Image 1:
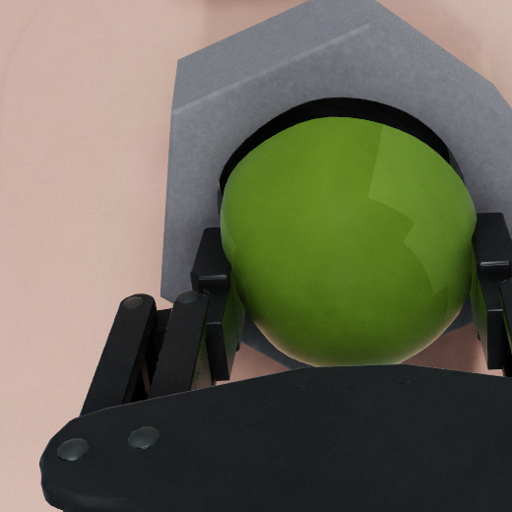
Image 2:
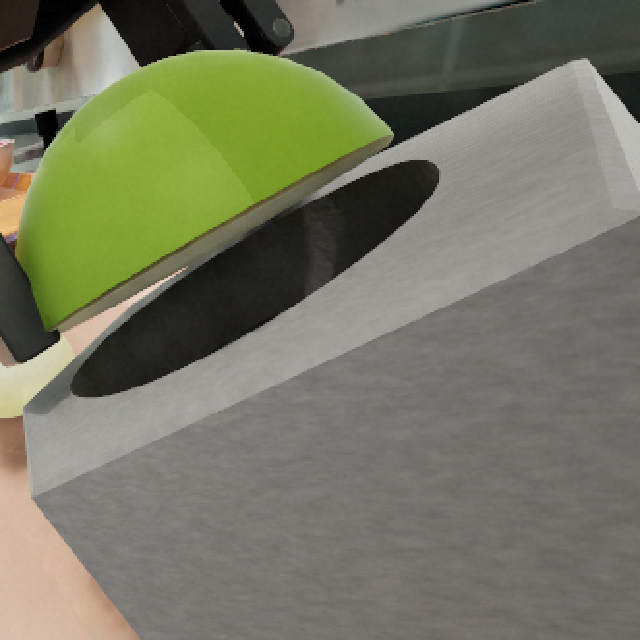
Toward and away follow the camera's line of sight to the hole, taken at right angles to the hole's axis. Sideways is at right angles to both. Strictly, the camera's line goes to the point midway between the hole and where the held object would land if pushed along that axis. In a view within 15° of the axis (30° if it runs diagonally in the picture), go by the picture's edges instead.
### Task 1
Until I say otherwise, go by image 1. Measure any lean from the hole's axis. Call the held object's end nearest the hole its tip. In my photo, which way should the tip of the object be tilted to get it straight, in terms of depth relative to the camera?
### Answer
Away from the camera

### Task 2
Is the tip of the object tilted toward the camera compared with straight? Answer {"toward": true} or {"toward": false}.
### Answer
{"toward": true}

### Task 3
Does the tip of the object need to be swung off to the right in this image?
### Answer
No.
